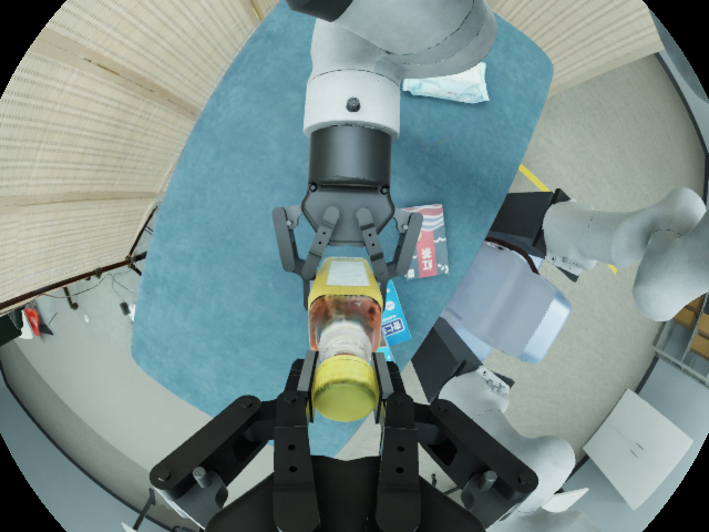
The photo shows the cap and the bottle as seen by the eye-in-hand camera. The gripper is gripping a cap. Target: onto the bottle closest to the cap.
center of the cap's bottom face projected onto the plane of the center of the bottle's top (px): (345, 369)
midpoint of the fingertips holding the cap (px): (344, 371)
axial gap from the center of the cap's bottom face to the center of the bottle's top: 7 mm
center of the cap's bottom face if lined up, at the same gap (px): (345, 375)
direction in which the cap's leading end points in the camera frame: [-0.03, -0.35, 0.94]
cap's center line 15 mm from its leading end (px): (345, 395)
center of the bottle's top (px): (345, 368)
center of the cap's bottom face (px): (345, 375)
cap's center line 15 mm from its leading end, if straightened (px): (345, 392)

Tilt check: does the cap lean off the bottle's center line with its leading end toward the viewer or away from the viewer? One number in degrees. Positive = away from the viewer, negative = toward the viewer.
-8

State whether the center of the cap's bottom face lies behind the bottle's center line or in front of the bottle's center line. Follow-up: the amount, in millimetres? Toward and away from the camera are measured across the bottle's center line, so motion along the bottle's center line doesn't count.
0 mm
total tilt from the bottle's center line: 8 degrees
